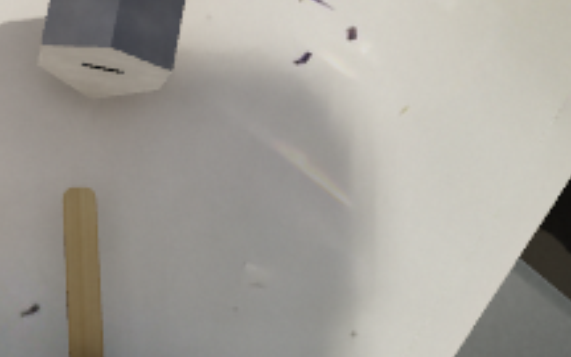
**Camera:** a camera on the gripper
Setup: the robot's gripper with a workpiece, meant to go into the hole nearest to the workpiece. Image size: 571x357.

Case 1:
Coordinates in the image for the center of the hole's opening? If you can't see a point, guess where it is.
[102, 68]
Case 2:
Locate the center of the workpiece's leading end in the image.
[78, 187]
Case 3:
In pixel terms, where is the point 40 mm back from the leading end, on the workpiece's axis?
[85, 344]
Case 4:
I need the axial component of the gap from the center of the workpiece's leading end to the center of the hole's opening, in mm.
33 mm
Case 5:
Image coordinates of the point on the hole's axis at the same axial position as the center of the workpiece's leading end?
[79, 189]
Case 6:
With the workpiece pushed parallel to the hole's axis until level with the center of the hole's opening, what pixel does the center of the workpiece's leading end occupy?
[102, 65]
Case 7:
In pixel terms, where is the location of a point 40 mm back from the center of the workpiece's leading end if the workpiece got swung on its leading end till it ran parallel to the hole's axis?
[48, 340]
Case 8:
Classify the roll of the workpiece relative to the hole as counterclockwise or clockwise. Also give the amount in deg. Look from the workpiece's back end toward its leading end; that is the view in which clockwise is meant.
Hard to tell from this view: probably between 17° clockwise and 20° counterclockwise. I'd look again from closer, or from another side.
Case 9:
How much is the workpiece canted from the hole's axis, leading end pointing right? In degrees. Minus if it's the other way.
-13
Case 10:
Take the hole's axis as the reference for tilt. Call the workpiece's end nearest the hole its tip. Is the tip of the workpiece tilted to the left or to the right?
The tip is tilted to the left.
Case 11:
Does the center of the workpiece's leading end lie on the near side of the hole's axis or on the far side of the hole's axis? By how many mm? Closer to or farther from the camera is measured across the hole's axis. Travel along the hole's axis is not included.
Can't tell exactly from this view: probably between 5 mm to the near side and 6 mm to the far side. I'd look again from closer, or from another side.
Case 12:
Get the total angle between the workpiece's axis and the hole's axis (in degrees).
13°
